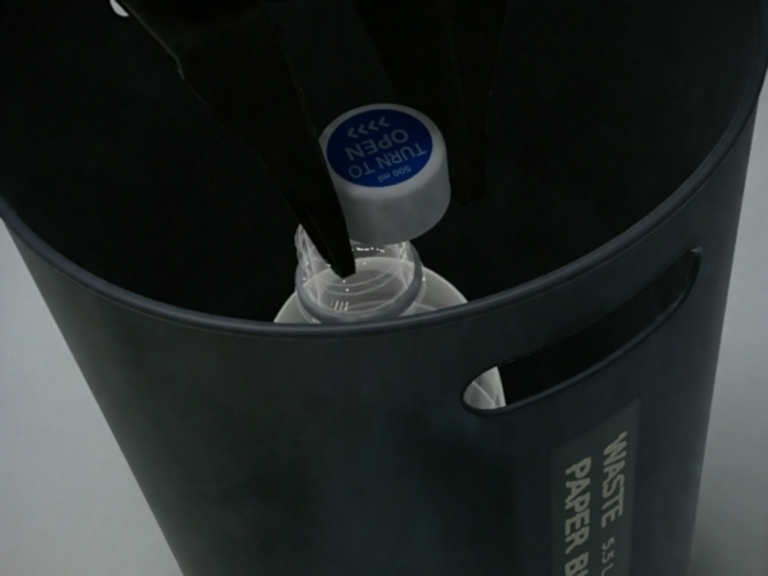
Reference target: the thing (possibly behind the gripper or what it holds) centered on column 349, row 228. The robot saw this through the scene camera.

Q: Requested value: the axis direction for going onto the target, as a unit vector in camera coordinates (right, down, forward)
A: [0.11, 0.66, 0.74]
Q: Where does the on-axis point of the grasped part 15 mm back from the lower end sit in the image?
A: (379,151)
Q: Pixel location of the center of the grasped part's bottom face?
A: (384,195)
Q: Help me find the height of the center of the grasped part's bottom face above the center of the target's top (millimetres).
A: 8 mm
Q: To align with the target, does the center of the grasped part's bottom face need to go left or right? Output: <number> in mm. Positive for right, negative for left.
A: -10
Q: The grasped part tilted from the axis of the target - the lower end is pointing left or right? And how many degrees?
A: Left, 2 deg
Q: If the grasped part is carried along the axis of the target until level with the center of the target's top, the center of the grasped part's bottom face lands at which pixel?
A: (388,219)
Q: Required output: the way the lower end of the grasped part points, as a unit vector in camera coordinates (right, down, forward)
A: [0.08, 0.62, 0.78]
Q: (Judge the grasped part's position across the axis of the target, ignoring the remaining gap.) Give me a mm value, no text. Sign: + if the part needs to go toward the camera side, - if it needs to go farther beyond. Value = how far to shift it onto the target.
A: 1
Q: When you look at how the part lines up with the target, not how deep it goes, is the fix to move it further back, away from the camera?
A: No
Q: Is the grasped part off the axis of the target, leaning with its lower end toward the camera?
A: No
